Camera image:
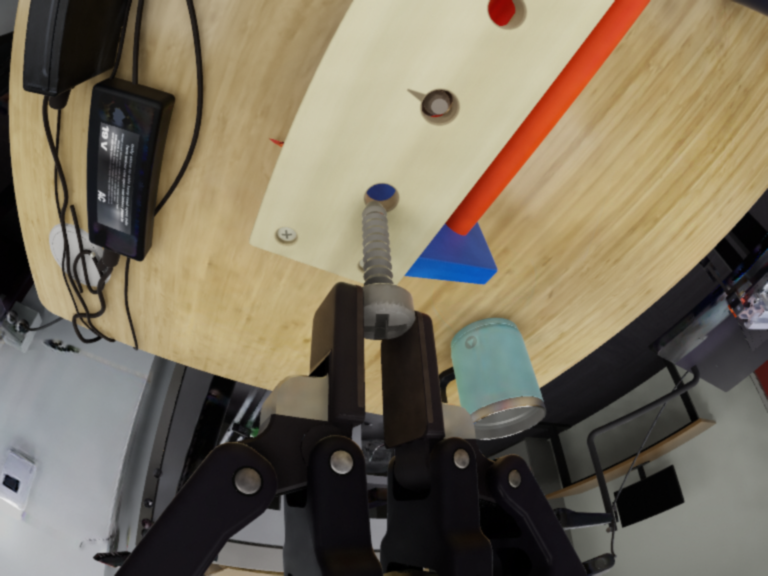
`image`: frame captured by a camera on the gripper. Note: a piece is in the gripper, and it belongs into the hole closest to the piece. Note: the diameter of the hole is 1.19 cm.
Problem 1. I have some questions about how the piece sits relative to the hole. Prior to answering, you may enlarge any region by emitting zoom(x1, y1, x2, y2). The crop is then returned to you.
zoom(280, 150, 420, 290)
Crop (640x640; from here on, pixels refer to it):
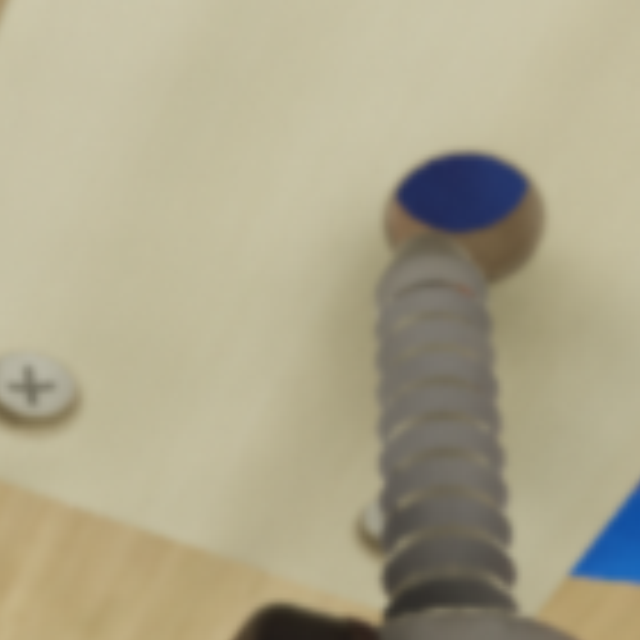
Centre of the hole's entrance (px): [464, 222]
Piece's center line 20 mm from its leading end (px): [440, 443]
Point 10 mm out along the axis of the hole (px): [470, 288]
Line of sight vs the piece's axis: 41.8°
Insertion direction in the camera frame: [-0.05, -0.71, 0.70]
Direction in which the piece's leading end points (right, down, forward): [-0.06, -0.82, 0.57]
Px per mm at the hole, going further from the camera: 10.4
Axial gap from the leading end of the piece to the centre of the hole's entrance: 3 mm
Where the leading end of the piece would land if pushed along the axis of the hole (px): [428, 240]
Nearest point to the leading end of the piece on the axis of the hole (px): [466, 239]
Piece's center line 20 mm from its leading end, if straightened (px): [437, 409]

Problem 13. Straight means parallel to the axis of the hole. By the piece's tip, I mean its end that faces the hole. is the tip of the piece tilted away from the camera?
no

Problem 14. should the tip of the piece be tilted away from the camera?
yes

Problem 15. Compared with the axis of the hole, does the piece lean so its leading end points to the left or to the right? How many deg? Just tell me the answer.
0.0°

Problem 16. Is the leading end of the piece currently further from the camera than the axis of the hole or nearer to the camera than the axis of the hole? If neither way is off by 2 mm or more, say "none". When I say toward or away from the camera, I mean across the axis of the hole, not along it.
none

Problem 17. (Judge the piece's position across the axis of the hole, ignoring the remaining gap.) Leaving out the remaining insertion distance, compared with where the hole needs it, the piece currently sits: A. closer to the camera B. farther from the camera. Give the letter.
B

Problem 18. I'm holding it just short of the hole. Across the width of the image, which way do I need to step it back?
To the right.

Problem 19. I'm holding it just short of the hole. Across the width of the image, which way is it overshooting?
To the left.
